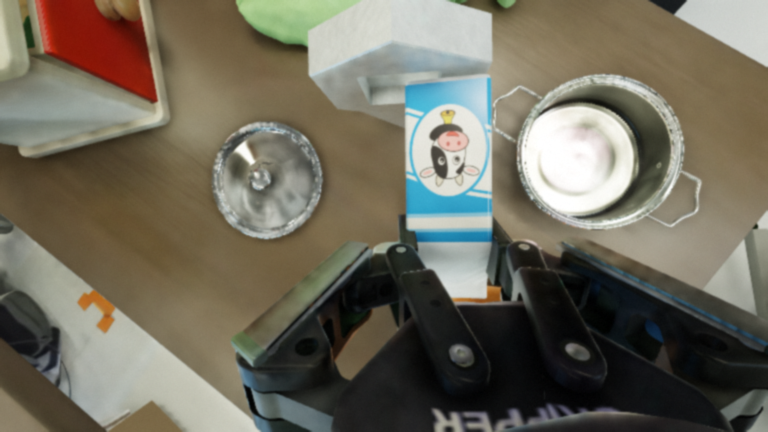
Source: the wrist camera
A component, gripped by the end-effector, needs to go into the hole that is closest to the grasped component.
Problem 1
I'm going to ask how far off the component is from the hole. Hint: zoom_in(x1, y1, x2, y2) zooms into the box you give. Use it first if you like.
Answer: zoom_in(290, 40, 630, 380)
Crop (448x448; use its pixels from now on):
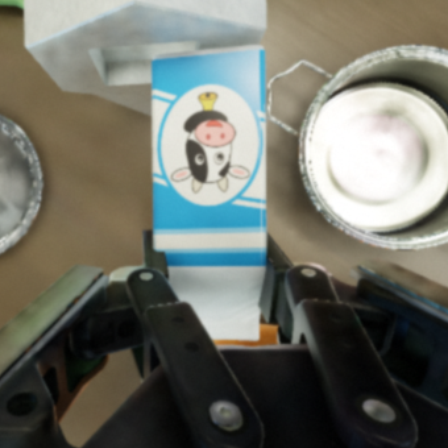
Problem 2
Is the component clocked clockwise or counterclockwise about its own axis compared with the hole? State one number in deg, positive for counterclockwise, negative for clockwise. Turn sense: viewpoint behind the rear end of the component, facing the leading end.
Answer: +4
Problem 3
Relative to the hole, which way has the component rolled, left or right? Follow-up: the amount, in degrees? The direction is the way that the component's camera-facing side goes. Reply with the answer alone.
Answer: 4 degrees left
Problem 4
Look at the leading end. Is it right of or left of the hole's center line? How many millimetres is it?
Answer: 23.7 mm right
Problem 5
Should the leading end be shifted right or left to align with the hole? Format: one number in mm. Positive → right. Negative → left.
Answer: -23.7
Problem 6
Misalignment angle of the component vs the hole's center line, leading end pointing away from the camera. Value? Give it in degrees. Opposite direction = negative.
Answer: +1
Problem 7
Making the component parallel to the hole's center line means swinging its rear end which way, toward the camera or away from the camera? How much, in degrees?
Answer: 1 degree away
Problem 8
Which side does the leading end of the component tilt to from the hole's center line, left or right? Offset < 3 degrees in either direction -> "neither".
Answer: neither
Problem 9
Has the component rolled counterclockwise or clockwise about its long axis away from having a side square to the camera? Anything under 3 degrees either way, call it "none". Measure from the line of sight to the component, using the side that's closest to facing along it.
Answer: none
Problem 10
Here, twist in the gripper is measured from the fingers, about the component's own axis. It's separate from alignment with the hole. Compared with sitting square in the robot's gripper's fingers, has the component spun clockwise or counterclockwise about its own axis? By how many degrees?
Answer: 10 degrees counterclockwise
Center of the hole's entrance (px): (146, 66)
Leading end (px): (206, 68)
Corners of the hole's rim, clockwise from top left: (86, 48), (200, 40), (195, 80), (105, 85)
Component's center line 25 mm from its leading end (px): (207, 132)
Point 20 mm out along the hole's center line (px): (147, 116)
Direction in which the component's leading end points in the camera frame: [-0.01, -1.00, 0.00]
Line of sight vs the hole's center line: 69 degrees
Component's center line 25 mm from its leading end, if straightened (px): (207, 132)
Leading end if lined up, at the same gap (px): (146, 73)
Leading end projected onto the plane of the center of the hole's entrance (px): (206, 61)
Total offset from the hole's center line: 23.7 mm
